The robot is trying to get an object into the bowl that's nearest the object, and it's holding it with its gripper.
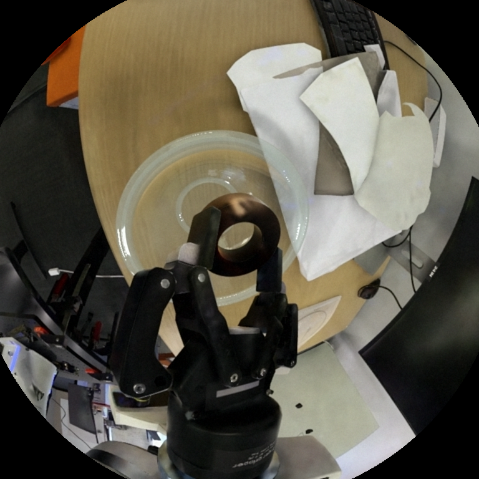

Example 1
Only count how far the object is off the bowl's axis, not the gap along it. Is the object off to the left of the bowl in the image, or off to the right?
It's off to the right.

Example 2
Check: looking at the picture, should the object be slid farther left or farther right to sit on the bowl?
Farther left

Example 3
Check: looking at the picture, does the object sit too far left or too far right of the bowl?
Too far right

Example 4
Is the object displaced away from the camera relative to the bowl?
No

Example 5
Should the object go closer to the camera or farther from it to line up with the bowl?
Farther

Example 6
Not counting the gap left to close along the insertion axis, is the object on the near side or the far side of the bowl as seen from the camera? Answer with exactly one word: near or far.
near
